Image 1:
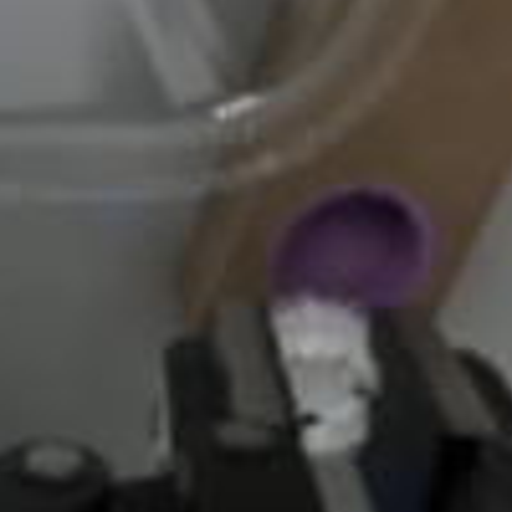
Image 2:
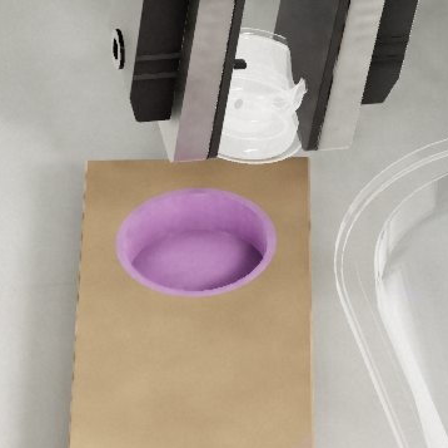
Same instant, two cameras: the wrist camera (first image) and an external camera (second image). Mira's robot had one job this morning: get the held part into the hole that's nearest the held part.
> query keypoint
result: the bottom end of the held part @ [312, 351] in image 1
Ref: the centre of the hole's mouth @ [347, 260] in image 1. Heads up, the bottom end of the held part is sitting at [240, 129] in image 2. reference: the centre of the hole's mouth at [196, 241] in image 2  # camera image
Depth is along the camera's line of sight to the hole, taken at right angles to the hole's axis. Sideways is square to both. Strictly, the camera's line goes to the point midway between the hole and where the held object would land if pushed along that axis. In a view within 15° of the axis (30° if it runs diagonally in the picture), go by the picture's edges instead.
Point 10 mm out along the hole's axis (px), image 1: [368, 295]
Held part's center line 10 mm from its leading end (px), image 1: [315, 397]
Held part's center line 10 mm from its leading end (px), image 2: [252, 72]
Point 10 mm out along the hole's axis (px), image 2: [193, 190]
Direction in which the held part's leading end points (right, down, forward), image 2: [-0.18, 0.81, 0.56]
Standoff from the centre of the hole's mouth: 15.6 mm
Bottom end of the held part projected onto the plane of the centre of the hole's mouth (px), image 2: [243, 209]
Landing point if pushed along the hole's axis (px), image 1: [283, 292]

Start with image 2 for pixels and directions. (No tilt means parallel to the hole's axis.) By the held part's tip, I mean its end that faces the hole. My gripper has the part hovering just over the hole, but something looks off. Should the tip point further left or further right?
Further right.

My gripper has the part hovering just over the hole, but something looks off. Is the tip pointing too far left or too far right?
Too far left.

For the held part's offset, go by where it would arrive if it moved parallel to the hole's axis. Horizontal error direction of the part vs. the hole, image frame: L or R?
R

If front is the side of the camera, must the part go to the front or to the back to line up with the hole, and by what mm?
To the front, 6.7 mm.

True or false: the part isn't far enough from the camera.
False

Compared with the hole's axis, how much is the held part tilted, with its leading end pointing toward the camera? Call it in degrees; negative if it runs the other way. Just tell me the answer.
6.2

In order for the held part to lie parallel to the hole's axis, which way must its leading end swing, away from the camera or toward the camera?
Away

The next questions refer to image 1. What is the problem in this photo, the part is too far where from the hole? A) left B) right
A
